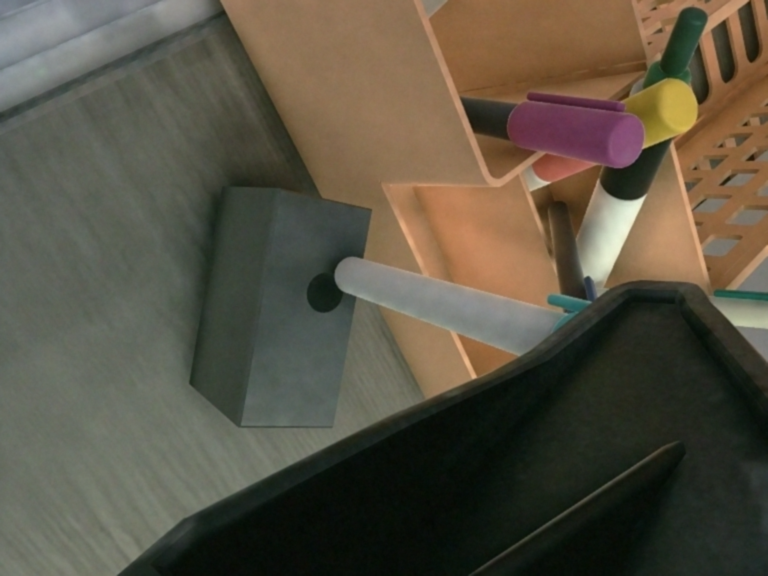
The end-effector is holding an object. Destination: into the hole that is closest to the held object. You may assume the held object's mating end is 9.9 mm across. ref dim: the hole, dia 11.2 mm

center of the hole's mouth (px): (325, 292)
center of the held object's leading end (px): (348, 274)
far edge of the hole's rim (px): (342, 297)
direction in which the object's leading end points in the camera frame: [-0.52, -0.17, 0.84]
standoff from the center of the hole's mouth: 2 mm
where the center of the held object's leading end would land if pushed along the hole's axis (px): (344, 273)
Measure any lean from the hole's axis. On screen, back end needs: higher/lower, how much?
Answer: Higher, 2°
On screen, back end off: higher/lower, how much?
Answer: Lower, 2°
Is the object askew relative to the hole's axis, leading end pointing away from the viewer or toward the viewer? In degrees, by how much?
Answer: 0 degrees
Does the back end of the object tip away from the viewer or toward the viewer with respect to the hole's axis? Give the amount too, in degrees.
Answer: 0 degrees
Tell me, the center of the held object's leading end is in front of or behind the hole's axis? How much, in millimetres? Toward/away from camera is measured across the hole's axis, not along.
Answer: 4 mm behind
